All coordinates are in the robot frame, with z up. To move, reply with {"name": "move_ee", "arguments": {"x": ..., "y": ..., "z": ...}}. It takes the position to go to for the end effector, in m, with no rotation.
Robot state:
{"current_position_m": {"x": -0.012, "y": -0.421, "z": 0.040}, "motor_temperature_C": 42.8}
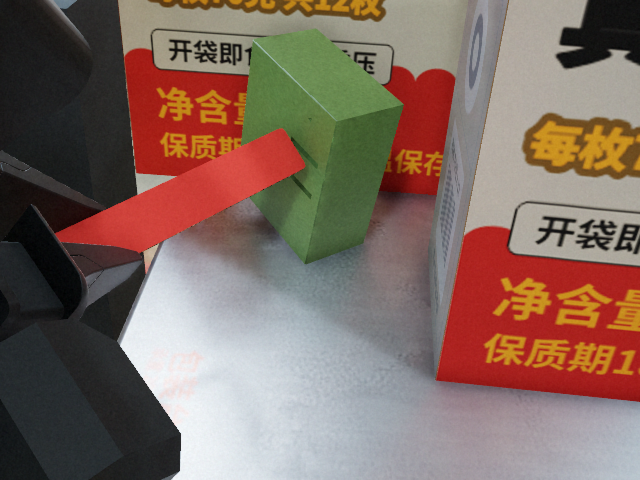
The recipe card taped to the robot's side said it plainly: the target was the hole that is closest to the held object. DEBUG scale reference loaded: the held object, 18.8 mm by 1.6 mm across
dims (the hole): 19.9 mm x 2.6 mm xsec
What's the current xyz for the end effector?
{"x": -0.012, "y": -0.421, "z": 0.040}
